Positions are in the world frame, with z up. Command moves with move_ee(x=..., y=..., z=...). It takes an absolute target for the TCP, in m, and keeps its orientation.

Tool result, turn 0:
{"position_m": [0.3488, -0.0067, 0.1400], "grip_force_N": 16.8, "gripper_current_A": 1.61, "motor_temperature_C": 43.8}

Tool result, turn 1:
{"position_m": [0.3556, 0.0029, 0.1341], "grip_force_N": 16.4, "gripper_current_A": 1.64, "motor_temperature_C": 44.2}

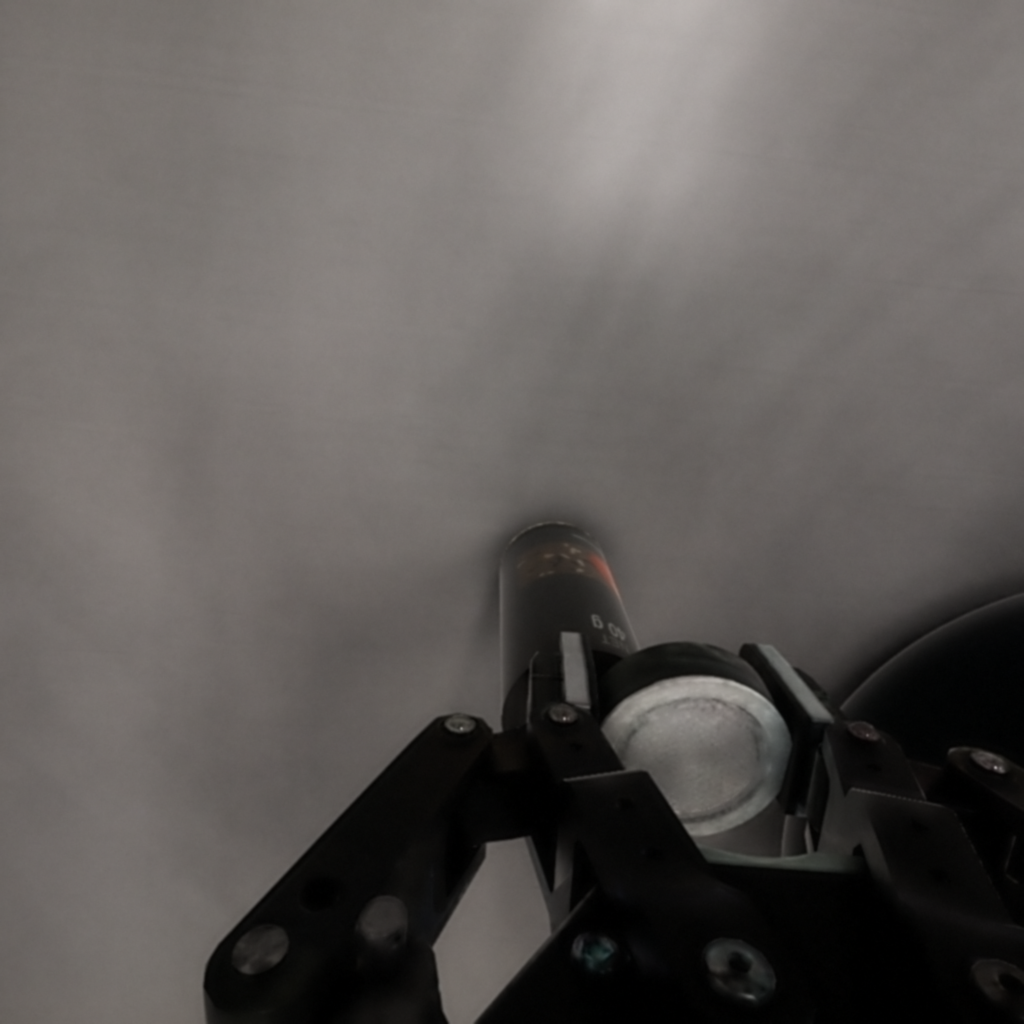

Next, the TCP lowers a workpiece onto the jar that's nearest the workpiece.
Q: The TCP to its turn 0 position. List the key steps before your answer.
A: Now at [0.3556, 0.0029, 0.1341]
Move by [-0.0068, -0.0096, 0.0059]
x: 0.3556 - 0.0068 = 0.3488
y: 0.0029 - 0.0096 = -0.0067
z: 0.1341 + 0.0059 = 0.1400
Answer: move_ee(x=0.3488, y=-0.0067, z=0.1400)
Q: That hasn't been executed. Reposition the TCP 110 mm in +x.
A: move_ee(x=0.4656, y=0.0029, z=0.1341)
